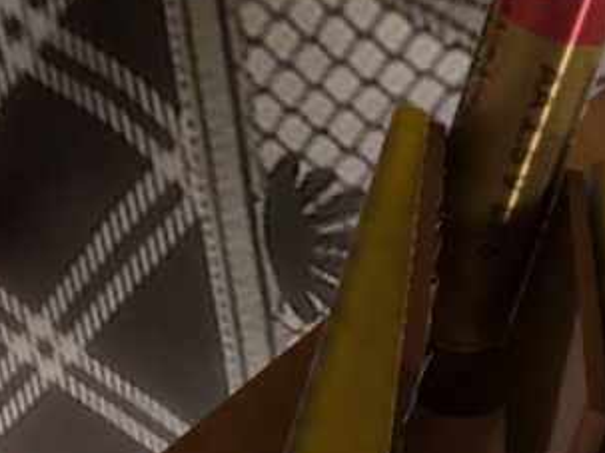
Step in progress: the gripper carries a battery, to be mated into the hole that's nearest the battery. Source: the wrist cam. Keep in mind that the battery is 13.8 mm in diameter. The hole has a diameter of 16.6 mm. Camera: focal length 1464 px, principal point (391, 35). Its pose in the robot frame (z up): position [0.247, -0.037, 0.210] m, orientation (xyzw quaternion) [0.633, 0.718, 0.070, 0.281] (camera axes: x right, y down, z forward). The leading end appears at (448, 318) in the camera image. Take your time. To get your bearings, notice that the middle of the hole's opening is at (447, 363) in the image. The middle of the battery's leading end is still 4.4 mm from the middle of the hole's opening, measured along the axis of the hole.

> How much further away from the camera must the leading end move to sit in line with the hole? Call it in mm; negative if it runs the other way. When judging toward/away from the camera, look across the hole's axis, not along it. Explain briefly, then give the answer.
Leading end at (448, 318), hole at (447, 363)
Gap along the axis ≈ 4.4 mm
Pushed straight in, it lands at (440, 343)
Its miss has a component of 16.1 px away from the camera
Scale that way ≈ 5.78 px/mm
Offset = 16.1 / 5.78 = 2.8 mm
Answer: -2.8

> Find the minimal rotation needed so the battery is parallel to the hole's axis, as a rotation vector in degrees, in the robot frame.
[2, 9, -1]

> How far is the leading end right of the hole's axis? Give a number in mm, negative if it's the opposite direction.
-1.7

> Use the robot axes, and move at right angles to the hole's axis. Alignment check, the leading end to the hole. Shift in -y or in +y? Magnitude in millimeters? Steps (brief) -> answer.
Move right ≈ 1.7 mm, along [0.20, 0.98, -0.06]
Move away from the camera ≈ -2.8 mm, along [-0.01, -0.05, -1.00]
y: 1.7 × 0.98 + -2.8 × -0.05 = 1.8 mm
Answer: +y, 1.8 mm

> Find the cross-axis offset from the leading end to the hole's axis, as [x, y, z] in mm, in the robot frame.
[0.4, 1.8, 2.7]

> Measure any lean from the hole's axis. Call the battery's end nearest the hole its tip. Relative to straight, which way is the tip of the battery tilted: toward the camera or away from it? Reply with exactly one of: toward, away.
toward

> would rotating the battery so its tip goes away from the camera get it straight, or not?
yes

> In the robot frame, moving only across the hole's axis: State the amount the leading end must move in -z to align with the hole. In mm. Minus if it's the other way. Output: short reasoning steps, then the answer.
Move right ≈ 1.7 mm, along [0.20, 0.98, -0.06]
Move away from the camera ≈ -2.8 mm, along [-0.01, -0.05, -1.00]
z: 1.7 × -0.06 + -2.8 × -1.0 = 2.7 mm
Answer: -2.7
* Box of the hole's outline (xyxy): [379, 313, 514, 417]
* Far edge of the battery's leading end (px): (459, 289)
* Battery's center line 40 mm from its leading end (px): (550, 23)
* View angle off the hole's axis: 46 deg
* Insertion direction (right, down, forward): [-0.23, 0.81, 0.53]
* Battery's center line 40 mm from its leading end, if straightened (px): (544, 48)
